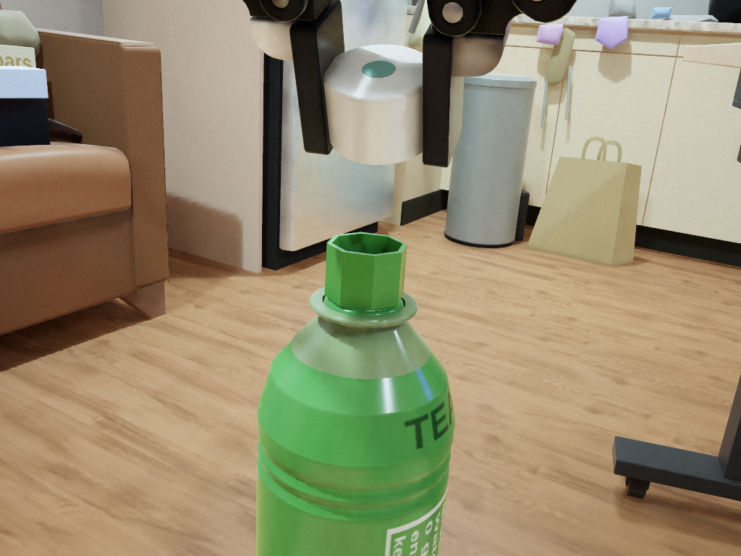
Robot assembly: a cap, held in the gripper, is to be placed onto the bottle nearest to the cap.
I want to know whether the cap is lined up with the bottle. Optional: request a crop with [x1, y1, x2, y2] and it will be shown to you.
[150, 20, 460, 330]
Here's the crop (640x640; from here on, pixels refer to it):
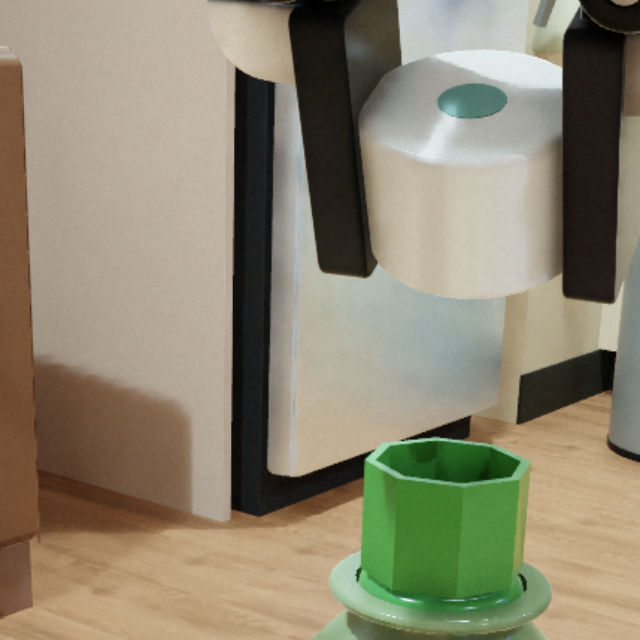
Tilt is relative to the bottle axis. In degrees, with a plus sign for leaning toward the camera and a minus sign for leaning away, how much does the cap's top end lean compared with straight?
+25.7°
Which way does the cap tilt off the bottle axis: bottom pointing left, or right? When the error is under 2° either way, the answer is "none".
Right
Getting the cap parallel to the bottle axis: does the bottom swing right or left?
Left
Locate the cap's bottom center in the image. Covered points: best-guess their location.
(478, 238)
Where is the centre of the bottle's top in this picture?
(448, 460)
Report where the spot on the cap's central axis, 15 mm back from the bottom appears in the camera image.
(473, 140)
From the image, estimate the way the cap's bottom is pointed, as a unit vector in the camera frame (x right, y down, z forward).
[0.05, 0.71, 0.71]
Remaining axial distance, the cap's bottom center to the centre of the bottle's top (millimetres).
32 mm
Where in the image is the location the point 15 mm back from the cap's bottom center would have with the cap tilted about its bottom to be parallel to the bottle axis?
(485, 126)
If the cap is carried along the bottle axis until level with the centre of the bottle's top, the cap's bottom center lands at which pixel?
(462, 461)
